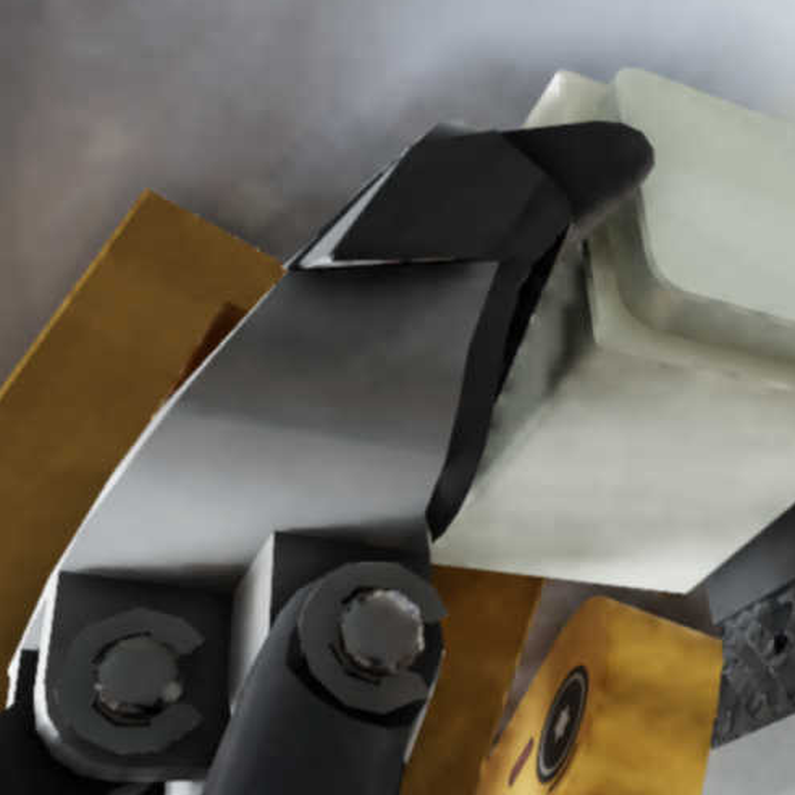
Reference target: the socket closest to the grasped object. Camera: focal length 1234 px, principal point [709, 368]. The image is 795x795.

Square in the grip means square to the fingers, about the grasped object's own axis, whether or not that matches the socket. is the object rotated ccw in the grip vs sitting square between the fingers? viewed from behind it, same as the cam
yes
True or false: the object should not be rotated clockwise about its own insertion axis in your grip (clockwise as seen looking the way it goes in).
False
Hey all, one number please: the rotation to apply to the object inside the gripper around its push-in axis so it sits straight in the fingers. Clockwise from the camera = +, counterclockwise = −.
9°
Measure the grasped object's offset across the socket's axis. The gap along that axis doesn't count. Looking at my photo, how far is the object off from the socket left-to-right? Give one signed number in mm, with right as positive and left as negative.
+20 mm
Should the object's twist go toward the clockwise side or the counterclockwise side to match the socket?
clockwise
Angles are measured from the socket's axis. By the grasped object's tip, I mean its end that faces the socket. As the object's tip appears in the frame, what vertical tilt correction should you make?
Tip tilted up
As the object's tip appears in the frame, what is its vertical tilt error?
Tip tilted down
